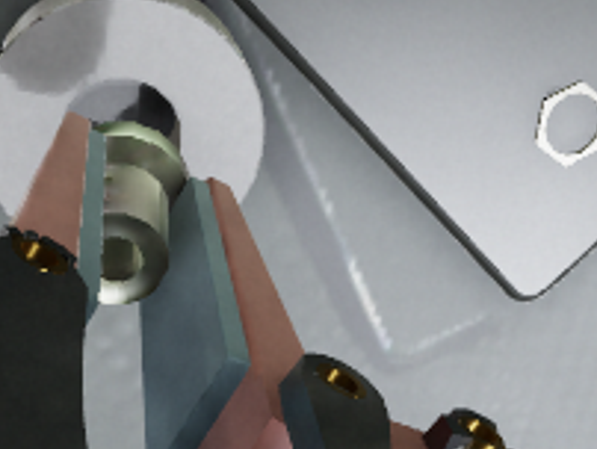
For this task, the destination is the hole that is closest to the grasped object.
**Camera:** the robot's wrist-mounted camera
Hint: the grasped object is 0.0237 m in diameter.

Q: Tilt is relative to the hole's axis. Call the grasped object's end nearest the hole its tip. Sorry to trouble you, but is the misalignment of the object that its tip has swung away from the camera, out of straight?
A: No
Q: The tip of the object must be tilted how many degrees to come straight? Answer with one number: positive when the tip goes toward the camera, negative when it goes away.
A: -3°
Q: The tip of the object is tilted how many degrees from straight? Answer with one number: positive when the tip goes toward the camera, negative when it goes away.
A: +3°
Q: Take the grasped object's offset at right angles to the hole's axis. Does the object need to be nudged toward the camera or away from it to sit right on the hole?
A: Away from it
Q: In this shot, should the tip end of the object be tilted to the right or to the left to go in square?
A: It should be tilted to the left.
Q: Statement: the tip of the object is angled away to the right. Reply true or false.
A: true
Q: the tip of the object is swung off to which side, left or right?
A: right
